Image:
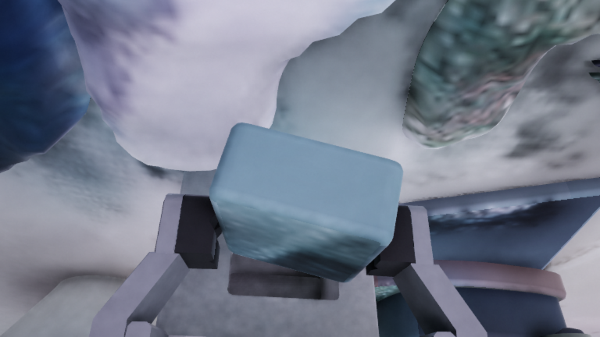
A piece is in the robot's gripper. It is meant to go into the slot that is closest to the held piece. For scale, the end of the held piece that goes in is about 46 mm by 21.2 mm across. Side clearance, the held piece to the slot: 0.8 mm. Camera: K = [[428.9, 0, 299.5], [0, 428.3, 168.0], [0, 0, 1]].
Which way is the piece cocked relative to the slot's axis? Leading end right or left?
right
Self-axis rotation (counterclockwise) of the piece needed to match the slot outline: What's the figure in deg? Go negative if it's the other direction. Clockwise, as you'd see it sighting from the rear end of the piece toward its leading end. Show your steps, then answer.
Across its leading end, its midline runs from x=238, y=226 to x=351, y=256
Matched to the slot, that would run from x=236, y=239 to x=353, y=243
So it's rolled about 13° clockwise
So: 13
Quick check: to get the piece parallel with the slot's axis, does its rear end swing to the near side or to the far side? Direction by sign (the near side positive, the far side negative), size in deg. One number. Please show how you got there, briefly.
Leading end at x=294, y=241
50 mm back along its center line: x=303, y=193
If it were straight, that would be at x=321, y=168
The difference has a component of 28.3 px to the near side
At about 3.07 px/mm, that's 28.3 / 3.07 = 9.2 mm
Its rear end leans asin(9.2 / 50) = 11° that way, so its leading end points to the far side
So: -11
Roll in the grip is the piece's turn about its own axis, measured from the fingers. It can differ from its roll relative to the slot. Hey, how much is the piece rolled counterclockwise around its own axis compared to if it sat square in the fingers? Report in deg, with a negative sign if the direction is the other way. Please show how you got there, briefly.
Across its leading end, its midline runs from x=238, y=226 to x=351, y=256
Square in the fingers, that would run from x=236, y=239 to x=353, y=244
So it's rolled about 13° clockwise
So: -13
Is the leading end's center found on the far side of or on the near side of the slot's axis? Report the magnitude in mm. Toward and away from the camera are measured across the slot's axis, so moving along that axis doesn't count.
0.4 mm to the near side
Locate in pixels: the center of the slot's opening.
x=284, y=271
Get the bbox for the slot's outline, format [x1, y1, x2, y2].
[226, 243, 339, 300]
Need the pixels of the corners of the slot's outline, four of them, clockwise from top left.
x=231, y=243, x=337, y=250, x=339, y=300, x=226, y=294
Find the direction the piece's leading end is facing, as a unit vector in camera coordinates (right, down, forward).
[-0.06, 0.41, 0.91]
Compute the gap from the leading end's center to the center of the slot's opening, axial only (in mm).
32.4
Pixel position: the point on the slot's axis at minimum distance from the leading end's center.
x=295, y=241
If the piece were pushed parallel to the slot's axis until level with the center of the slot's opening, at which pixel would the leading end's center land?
x=283, y=271
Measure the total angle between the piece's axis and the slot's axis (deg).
11
